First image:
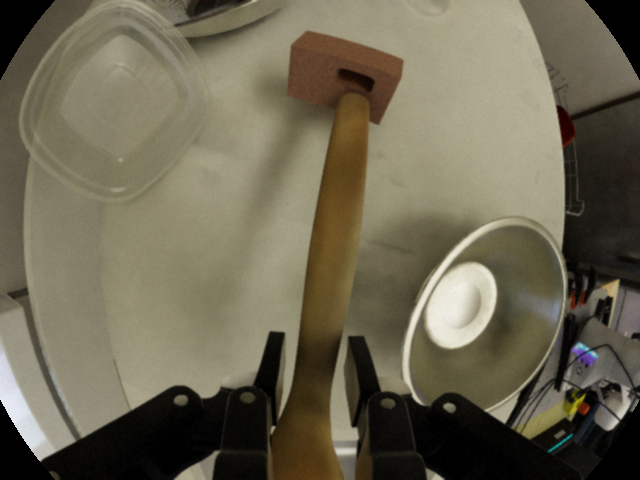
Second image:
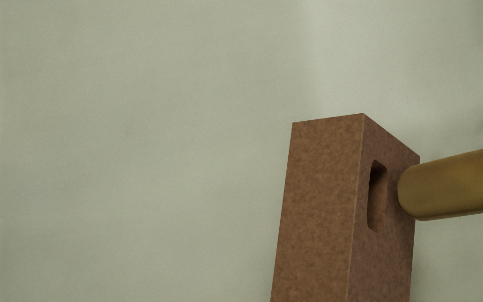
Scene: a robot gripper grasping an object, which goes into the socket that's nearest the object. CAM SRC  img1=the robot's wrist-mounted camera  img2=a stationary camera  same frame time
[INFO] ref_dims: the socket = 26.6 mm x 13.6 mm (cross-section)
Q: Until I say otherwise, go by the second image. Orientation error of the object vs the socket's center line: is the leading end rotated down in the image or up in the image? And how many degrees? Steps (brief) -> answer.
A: Leading end at [402, 196]
20 mm back along its center line: [453, 186]
If it were straight, that would be at [451, 192]
The difference has a component of 6.1 px up in the image
At about 2.72 px/mm, that's 6.1 / 2.72 = 2.2 mm
Its rear end leans asin(2.2 / 20) = 6° that way, so its leading end points down in the image
Final answer: 6° down
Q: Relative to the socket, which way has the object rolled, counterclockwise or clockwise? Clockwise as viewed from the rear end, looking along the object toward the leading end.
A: counterclockwise
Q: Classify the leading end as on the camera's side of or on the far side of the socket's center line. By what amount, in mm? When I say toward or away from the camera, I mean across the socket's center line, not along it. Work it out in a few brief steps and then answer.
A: The second image: leading end at [402, 196], socket at [377, 196]
The first image: leading end at [354, 98], socket at [354, 80]
Let g be the gap along the axis, d the offset away from the second image's camera, and s the offset downward in the second image
s ≈ 0.6 mm
In the second image it looks 9.3 mm out along the axis: 0.88 g + 0.48 d = 9.3
In the first image it looks 12.1 mm out along the axis: 0.52 g + 0.77 d + 0.36 s = 12.1
Solving: g = 3.4 mm, d = 13.1 mm
Final answer: 13.1 mm to the far side
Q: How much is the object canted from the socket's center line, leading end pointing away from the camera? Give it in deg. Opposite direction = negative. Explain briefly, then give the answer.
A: If it were straight, the object would be seen about 63° from end-on
It's seen about 71° from end-on
Its rear end leans 71 - 63 = 8° away from the camera, so its leading end points towards the camera
Final answer: -8
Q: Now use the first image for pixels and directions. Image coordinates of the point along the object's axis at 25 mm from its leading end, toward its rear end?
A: [351, 122]
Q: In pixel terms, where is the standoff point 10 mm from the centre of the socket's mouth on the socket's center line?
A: [351, 87]
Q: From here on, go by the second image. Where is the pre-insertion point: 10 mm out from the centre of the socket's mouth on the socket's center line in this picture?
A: [401, 194]
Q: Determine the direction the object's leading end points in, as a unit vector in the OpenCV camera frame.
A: [-0.86, 0.21, 0.47]
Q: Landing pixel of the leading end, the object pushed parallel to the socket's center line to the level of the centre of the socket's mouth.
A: [393, 197]
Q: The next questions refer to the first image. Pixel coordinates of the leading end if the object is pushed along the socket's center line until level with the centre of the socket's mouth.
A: [355, 95]
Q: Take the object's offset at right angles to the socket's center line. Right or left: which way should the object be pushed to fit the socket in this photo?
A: It should be pushed to the left.
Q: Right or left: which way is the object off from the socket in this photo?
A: It's off to the right.
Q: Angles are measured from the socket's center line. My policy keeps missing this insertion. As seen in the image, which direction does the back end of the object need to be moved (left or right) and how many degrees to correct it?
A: Left, 9 degrees
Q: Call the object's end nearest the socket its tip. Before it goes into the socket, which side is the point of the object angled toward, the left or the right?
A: It's angled toward the left.
